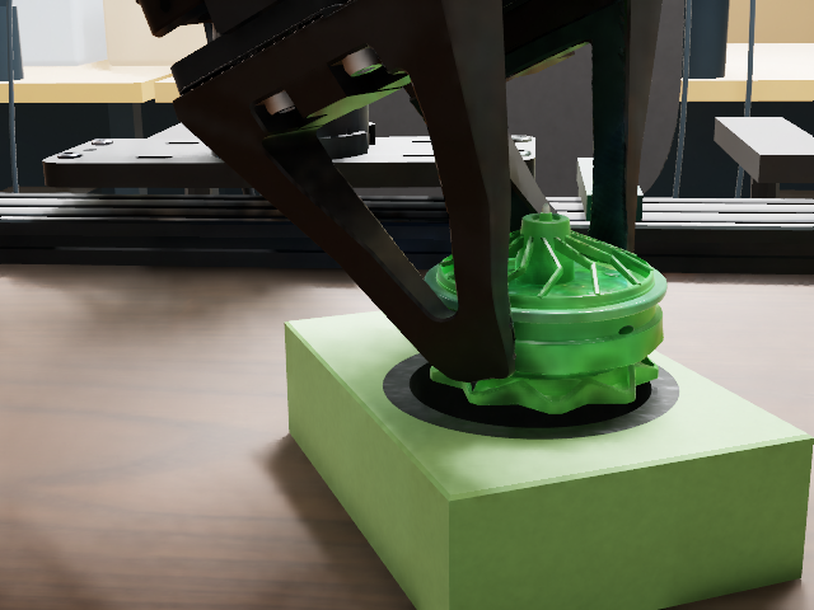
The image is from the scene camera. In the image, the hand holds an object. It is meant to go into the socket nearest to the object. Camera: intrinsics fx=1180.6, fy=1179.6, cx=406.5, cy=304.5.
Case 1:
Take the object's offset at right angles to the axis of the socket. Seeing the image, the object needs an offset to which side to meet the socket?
The left
